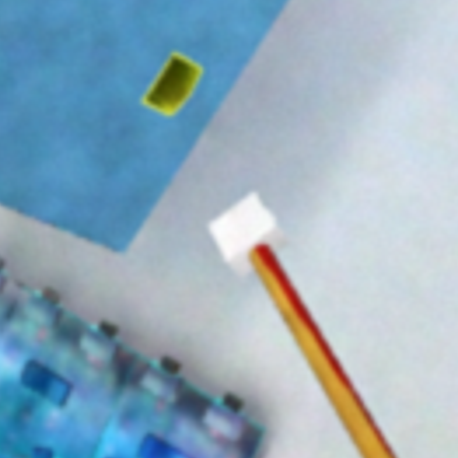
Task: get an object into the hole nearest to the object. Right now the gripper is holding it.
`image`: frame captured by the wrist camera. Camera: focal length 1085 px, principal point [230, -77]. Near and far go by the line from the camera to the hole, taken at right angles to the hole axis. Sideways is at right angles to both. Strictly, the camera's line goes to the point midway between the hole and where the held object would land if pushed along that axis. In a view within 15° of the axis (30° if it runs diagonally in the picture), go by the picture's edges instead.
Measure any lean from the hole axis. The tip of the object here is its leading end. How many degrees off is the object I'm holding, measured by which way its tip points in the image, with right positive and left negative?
9.5°
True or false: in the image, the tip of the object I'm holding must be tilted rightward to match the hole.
False
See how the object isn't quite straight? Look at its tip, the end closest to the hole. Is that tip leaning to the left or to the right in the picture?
Right
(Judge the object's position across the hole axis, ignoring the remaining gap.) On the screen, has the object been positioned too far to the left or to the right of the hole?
It has been positioned too far to the left.
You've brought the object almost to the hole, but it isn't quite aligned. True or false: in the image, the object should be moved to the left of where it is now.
False
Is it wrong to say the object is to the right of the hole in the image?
Yes
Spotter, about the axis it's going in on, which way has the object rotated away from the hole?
Clockwise
